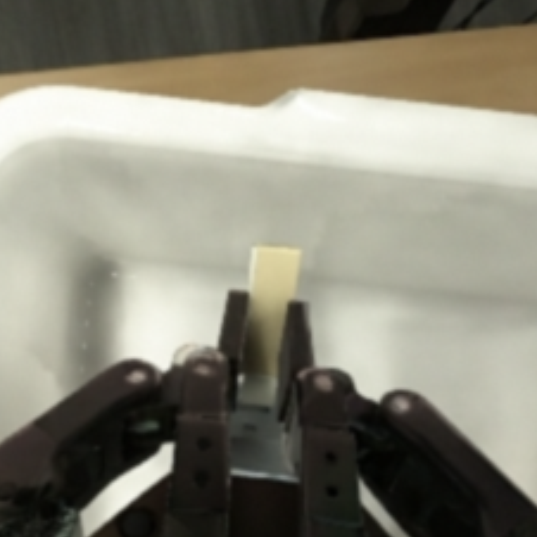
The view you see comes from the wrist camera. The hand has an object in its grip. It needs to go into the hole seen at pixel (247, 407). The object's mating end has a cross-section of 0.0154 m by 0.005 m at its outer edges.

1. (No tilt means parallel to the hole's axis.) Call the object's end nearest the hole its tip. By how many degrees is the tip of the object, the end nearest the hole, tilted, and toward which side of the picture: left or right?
2° to the right
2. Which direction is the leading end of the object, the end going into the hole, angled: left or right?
right
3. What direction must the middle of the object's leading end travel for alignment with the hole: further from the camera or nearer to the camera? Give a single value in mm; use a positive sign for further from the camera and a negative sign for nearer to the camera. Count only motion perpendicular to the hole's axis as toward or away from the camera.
4
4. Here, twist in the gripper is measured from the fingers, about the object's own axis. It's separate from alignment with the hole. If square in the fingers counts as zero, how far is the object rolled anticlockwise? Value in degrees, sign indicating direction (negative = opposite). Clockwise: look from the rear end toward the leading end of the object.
-1
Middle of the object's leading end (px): [257, 403]
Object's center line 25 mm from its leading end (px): [265, 338]
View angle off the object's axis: 61 degrees
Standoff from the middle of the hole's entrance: 4 mm
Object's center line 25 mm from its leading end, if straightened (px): [267, 338]
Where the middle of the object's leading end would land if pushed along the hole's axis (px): [255, 414]
